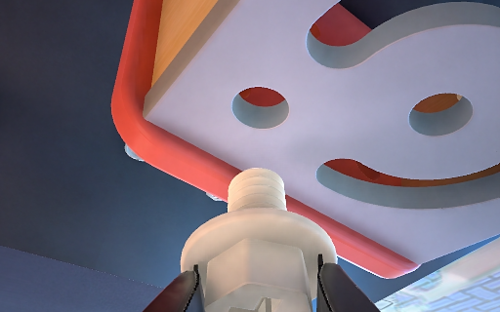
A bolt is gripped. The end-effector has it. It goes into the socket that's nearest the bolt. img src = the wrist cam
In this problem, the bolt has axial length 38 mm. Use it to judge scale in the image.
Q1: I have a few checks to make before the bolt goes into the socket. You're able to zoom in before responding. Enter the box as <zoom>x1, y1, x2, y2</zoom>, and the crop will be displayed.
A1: <zoom>110, 2, 420, 312</zoom>
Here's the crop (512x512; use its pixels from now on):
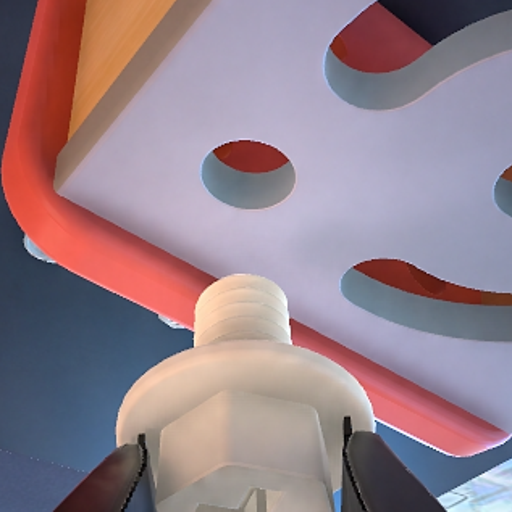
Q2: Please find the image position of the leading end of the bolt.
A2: [243, 299]
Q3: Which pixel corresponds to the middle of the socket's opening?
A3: [248, 176]
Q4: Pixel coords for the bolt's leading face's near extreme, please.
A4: [246, 267]
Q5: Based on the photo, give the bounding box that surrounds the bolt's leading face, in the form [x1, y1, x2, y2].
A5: [202, 267, 284, 329]
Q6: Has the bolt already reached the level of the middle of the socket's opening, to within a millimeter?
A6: no
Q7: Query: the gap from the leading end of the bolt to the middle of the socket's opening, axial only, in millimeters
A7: 18.7
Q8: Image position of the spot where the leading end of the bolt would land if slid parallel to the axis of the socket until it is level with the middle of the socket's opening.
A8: [252, 213]
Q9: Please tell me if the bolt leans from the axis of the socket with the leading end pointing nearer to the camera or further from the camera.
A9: further
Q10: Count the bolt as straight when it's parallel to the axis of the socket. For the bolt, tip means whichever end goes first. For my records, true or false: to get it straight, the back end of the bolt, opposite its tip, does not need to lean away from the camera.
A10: False
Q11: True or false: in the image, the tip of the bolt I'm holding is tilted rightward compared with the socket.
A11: False
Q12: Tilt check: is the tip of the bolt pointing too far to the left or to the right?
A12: left
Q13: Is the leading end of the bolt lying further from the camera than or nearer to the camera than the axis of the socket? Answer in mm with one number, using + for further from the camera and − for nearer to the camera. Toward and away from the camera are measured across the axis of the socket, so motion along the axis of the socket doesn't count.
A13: +8.5
